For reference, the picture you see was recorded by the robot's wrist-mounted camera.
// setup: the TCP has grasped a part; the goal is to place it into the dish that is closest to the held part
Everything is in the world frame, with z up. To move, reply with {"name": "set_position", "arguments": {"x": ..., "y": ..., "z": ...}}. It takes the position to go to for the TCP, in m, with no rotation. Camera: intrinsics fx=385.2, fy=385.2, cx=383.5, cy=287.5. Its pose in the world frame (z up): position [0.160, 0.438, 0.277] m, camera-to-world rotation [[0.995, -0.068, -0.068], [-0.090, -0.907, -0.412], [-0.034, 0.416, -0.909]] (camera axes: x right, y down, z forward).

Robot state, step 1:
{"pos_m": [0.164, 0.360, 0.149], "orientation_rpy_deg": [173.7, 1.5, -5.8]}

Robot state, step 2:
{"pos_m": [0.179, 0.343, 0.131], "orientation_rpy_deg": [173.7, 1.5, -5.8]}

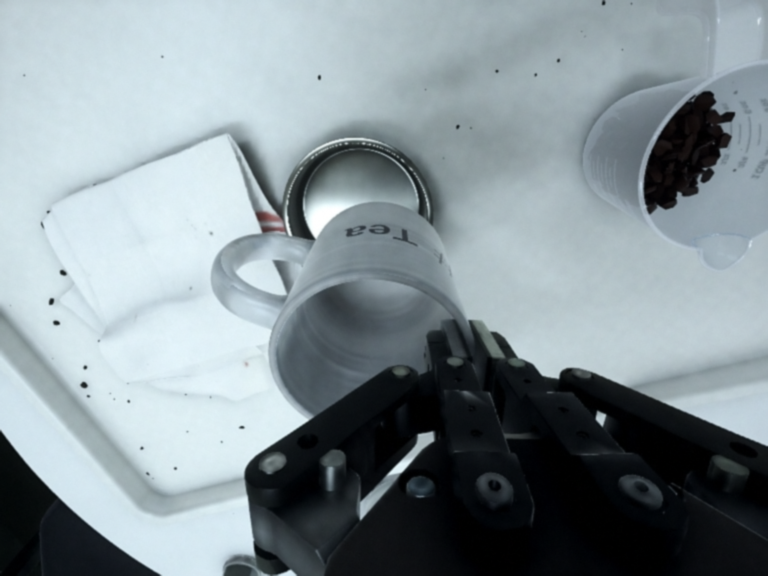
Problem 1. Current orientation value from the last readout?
[173.7, 1.5, -5.8]
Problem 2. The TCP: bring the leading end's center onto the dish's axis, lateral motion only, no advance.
{"name": "set_position", "arguments": {"x": 0.166, "y": 0.368, "z": 0.131}}
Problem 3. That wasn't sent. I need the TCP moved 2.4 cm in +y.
{"name": "set_position", "arguments": {"x": 0.179, "y": 0.367, "z": 0.131}}
